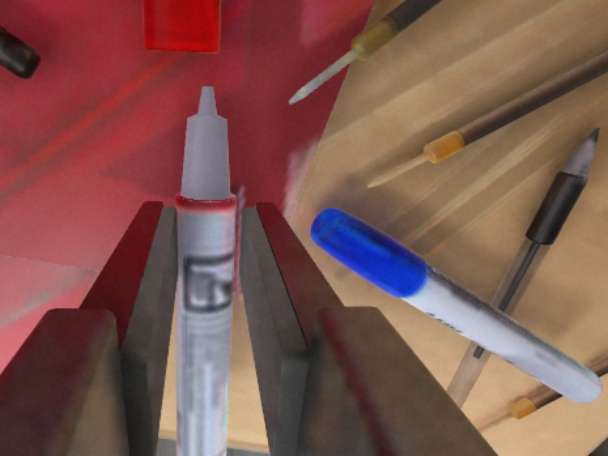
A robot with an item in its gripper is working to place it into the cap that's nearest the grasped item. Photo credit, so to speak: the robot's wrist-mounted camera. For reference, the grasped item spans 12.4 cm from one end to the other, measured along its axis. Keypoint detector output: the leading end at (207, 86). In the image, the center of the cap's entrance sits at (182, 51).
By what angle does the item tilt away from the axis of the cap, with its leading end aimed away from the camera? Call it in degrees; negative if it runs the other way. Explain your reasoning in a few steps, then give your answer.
Leading end at (207, 86)
50 mm back along its center line: (202, 293)
If it were straight, that would be at (201, 278)
The difference has a component of 17.3 px toward the camera
At about 2.13 px/mm, that's 17.3 / 2.13 = 8.1 mm
Its back end leans asin(8.1 / 50) = 9° that way, so its leading end points away from the camera
Answer: 9
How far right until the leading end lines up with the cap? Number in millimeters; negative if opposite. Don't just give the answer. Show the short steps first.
Leading end at (207, 86), cap at (182, 51)
Gap along the axis ≈ 6.8 mm
Pushed straight in, it lands at (208, 53)
Its miss has a component of 26.7 px right
Scale that way ≈ 4.69 px/mm
Offset = 26.7 / 4.69 = 5.7 mm
Answer: -5.7
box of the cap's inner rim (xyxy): [150, 49, 214, 53]
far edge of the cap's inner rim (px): (183, 51)
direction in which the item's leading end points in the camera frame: [0.04, -0.96, -0.27]
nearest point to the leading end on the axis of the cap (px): (182, 84)
